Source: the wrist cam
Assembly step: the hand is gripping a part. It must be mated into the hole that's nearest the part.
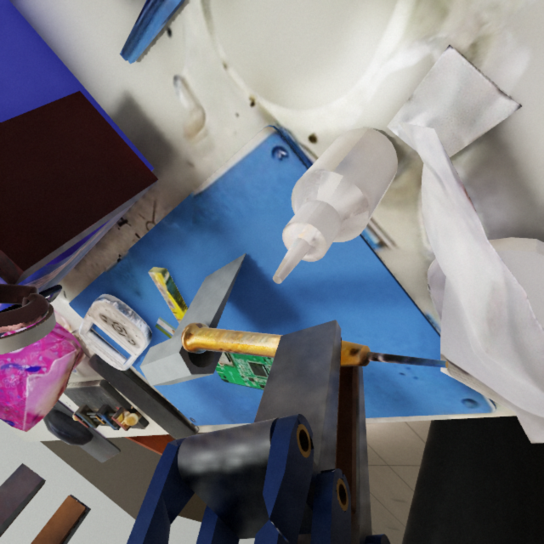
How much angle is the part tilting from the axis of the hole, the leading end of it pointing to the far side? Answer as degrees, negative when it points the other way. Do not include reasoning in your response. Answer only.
-1
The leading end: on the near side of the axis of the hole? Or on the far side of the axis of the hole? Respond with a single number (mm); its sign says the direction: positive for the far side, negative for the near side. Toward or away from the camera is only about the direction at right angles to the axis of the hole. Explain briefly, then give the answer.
Leading end at (192, 337), hole at (201, 352)
Gap along the axis ≈ 3.9 mm
Pushed straight in, it lands at (188, 338)
Its miss has a component of 7.7 px to the near side
Scale that way ≈ 1.74 px/mm
Offset = 7.7 / 1.74 = 4.4 mm
So: -4.4
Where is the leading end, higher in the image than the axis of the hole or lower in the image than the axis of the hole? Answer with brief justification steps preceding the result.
Leading end at (192, 337), hole at (201, 352)
Gap along the axis ≈ 3.9 mm
Pushed straight in, it lands at (188, 338)
Its miss has a component of 17.0 px toward the top of the picture
Scale that way ≈ 1.96 px/mm
Offset = 17.0 / 1.96 = 8.7 mm
So: higher
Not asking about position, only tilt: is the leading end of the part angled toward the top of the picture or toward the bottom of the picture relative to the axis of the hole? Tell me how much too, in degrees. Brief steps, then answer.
Leading end at (192, 337)
50 mm back along its center line: (260, 344)
If it were straight, that would be at (249, 313)
The difference has a component of 32.7 px toward the bottom of the picture
At about 2.42 px/mm, that's 32.7 / 2.42 = 13.5 mm
Its tail end leans asin(13.5 / 50) = 16° that way, so its leading end points toward the top of the picture
So: 16° up
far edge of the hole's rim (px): (213, 347)
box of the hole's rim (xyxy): [187, 337, 214, 367]
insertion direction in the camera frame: [-0.62, 0.31, 0.72]
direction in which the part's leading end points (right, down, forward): [-0.71, 0.05, 0.71]
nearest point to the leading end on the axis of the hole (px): (205, 350)
